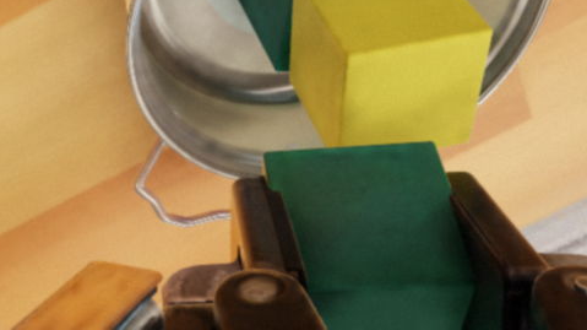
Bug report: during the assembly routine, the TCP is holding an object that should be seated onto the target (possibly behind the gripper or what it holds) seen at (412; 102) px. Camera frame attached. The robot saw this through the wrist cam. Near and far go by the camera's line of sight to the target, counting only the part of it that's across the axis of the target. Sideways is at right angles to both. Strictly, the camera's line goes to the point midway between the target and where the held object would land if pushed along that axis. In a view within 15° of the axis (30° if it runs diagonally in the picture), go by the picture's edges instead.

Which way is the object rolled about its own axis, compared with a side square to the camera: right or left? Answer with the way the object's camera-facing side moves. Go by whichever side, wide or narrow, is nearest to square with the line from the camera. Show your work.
Across its leading end, its midline runs from (260, 206) to (423, 196)
Square to the camera, that would run from (262, 218) to (423, 183)
So it's rolled about 13° right
So: Right
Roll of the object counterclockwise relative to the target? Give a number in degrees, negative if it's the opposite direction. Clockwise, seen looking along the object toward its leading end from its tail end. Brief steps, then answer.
Across its leading end, its midline runs from (260, 206) to (423, 196)
Matched to the target, that would run from (260, 206) to (423, 196)
So it's rolled about 0°
So: 0
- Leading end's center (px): (341, 201)
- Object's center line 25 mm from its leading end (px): (371, 321)
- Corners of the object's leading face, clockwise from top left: (262, 149), (434, 138), (413, 247), (258, 257)
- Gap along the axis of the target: 17.9 mm
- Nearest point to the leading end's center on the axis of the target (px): (455, 165)
